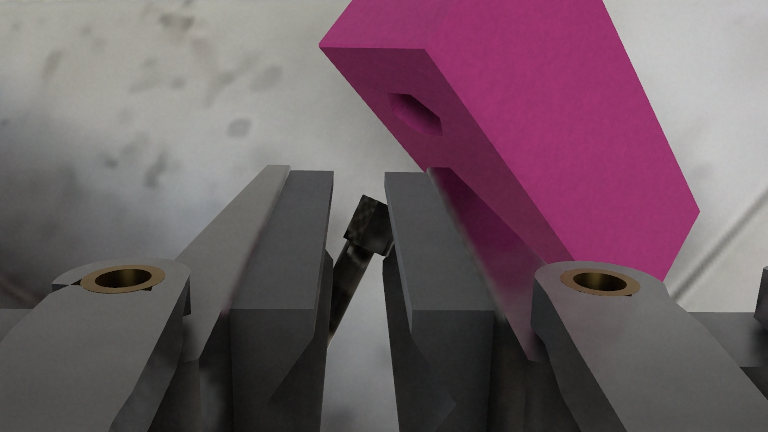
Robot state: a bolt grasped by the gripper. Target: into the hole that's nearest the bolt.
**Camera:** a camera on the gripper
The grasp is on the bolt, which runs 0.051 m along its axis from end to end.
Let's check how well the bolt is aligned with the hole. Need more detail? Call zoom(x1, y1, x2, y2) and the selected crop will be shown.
zoom(190, 40, 540, 390)
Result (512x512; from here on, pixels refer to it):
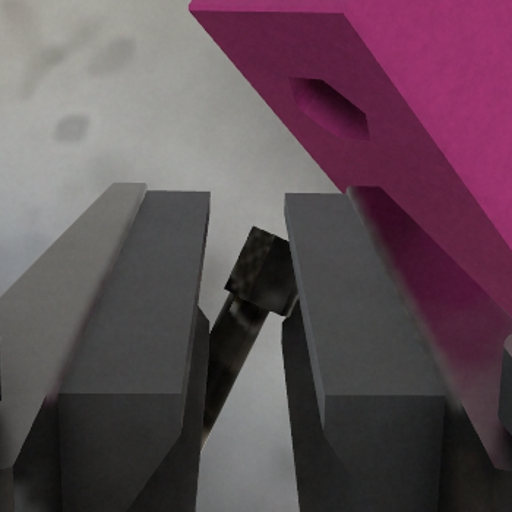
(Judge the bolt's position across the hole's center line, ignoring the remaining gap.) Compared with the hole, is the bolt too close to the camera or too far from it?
Too far
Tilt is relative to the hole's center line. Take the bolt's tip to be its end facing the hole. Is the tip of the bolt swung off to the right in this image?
No.
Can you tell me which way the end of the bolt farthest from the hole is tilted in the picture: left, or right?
Right
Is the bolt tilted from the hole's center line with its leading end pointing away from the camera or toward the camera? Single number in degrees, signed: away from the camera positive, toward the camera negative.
-14.0
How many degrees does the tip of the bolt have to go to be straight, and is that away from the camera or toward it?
14.0°, away from the camera
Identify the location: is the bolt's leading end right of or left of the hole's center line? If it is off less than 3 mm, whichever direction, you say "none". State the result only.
Right
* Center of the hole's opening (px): (330, 109)
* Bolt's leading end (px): (286, 240)
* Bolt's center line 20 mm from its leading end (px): (215, 388)
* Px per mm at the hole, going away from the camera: 3.2
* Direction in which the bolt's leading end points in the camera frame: [0.43, -0.90, 0.01]
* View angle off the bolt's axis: 88.2°
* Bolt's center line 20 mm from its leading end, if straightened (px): (193, 376)
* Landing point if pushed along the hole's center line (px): (356, 137)
